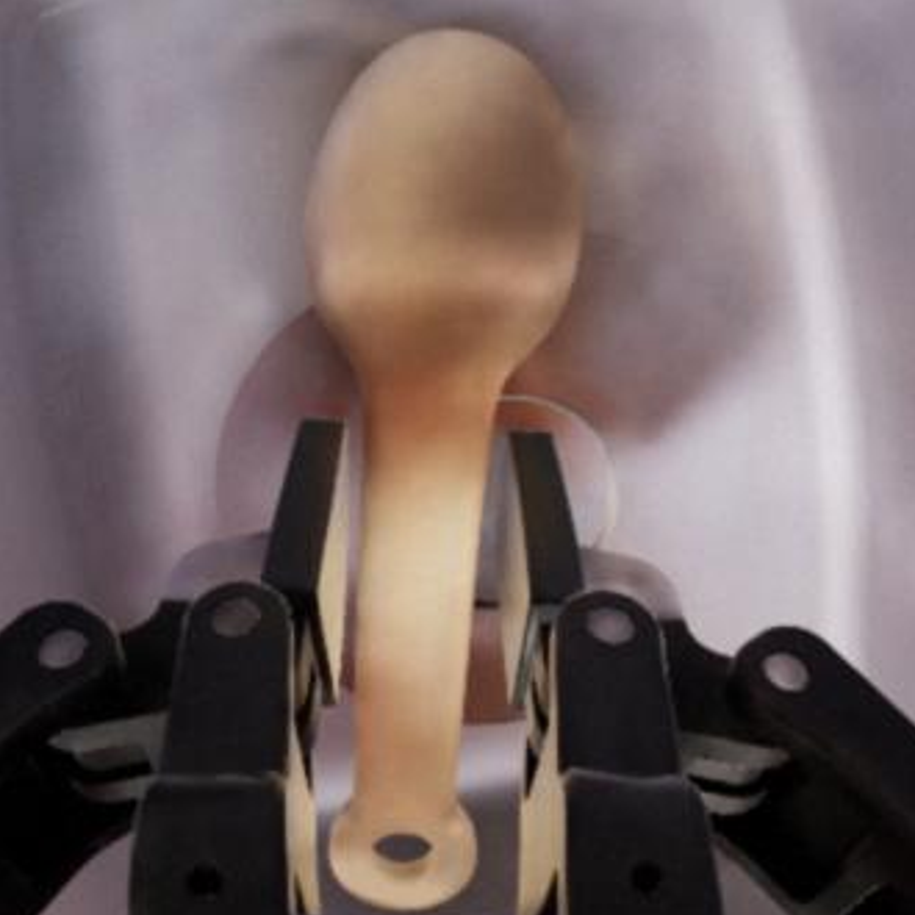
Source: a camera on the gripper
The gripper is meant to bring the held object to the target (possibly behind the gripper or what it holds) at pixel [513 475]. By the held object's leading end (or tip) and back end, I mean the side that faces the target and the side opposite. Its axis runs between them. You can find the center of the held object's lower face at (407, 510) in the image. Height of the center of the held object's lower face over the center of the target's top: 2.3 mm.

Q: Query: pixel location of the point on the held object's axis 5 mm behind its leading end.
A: (407, 517)
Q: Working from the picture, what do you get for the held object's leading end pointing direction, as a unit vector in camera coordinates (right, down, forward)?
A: [-0.10, -0.19, 0.98]
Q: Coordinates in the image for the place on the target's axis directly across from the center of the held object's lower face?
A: (515, 477)
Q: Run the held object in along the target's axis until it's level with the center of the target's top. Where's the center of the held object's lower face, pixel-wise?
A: (407, 507)
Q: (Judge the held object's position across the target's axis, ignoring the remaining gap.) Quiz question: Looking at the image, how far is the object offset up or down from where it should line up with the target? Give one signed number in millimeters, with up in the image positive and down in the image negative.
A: -5.2 mm
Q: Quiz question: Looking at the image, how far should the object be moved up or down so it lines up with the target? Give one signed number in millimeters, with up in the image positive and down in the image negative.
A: +5.2 mm
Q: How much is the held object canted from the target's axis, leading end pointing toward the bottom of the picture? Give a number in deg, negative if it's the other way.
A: 0.3
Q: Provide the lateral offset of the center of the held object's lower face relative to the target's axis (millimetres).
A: 18.7 mm
